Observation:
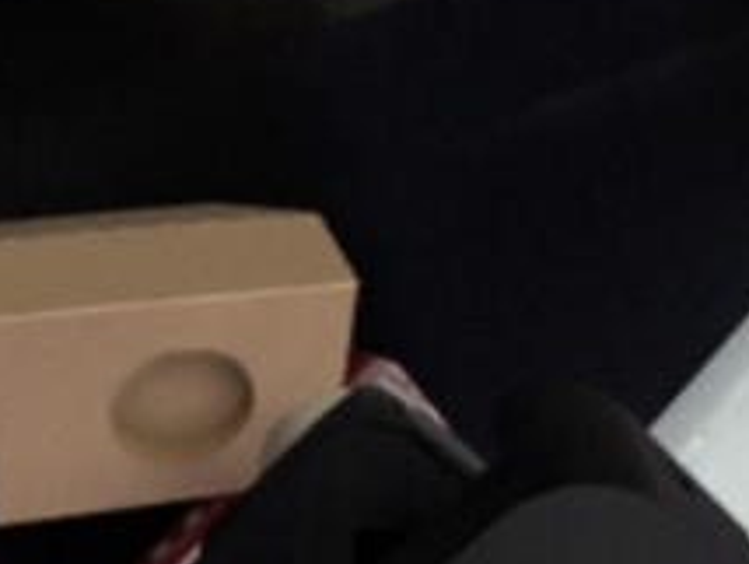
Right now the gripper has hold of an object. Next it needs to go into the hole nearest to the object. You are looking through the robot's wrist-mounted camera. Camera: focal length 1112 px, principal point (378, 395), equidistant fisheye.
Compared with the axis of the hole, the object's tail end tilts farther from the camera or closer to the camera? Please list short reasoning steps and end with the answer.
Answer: Leading end at (342, 458)
10 mm back along its center line: (353, 499)
If it were straight, that would be at (364, 503)
The difference has a component of 7.1 px closer to the camera
At about 4.38 px/mm, that's 7.1 / 4.38 = 1.6 mm
Its tail end leans asin(1.6 / 10) = 9° that way, so its leading end points farther from the camera
Final answer: Closer
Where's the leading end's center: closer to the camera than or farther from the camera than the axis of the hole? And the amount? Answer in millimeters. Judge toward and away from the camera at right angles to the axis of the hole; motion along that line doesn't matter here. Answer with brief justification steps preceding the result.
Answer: Leading end at (342, 458), hole at (182, 409)
Gap along the axis ≈ 37.6 mm
Pushed straight in, it lands at (275, 315)
Its miss has a component of 52.4 px closer to the camera
Scale that way ≈ 4.18 px/mm
Offset = 52.4 / 4.18 = 12.5 mm
Final answer: Closer, 12.5 mm
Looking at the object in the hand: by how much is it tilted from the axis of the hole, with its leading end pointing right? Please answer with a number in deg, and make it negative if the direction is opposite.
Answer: 7
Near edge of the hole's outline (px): (157, 355)
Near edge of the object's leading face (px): (321, 390)
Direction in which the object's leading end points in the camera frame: [-0.18, -0.55, 0.81]
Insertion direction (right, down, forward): [-0.34, -0.63, 0.70]
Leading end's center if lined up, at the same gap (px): (233, 558)
